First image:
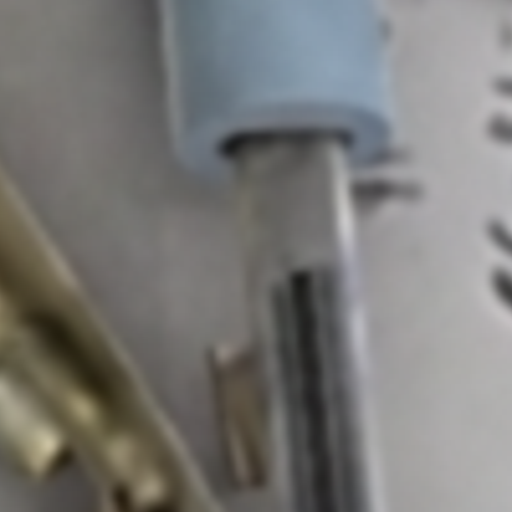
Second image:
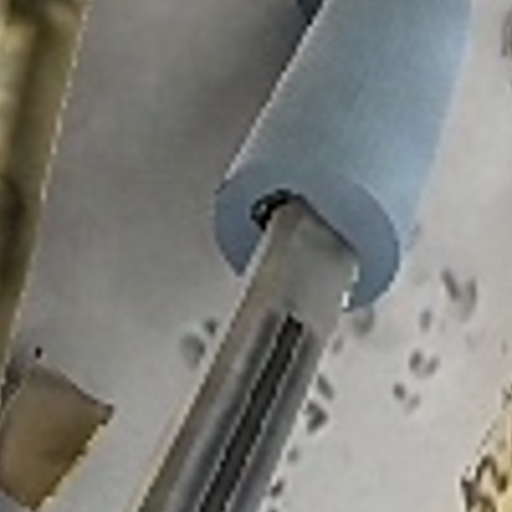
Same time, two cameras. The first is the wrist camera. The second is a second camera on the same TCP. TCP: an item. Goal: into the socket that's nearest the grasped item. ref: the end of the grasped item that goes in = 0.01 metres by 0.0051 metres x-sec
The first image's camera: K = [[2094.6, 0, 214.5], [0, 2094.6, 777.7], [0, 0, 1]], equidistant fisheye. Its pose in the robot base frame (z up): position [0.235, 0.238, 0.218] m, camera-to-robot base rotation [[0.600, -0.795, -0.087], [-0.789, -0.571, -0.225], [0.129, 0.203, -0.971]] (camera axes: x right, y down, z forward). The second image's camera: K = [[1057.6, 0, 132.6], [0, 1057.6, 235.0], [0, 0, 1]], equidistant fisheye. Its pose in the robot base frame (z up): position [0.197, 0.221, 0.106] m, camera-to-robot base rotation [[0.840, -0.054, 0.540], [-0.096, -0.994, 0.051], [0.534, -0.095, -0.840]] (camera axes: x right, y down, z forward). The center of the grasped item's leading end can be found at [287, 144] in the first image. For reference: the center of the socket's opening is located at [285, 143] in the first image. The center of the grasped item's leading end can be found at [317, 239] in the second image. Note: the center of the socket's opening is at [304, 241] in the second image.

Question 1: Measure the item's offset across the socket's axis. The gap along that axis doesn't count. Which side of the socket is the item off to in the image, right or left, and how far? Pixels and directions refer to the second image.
Right, 1 mm
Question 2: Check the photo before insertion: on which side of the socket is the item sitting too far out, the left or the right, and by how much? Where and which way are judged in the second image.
The right, 1 mm
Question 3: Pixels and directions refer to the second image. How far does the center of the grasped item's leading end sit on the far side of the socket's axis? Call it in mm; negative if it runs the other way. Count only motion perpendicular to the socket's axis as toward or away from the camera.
-2
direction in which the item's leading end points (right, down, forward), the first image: [-0.09, -0.99, 0.08]
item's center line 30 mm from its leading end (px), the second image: [213, 472]
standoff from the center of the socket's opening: 1 mm
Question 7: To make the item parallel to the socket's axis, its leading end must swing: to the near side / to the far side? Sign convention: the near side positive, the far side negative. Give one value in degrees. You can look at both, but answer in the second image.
-1
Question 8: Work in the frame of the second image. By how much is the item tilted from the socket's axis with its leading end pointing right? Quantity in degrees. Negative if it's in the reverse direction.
0
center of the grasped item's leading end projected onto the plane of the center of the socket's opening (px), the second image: [320, 233]
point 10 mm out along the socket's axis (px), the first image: [295, 244]
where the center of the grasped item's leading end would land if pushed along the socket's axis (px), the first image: [286, 134]
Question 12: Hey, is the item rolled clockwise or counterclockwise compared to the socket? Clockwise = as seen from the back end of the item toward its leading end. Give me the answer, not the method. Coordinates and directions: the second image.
counterclockwise
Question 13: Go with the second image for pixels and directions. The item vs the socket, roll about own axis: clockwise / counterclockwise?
counterclockwise
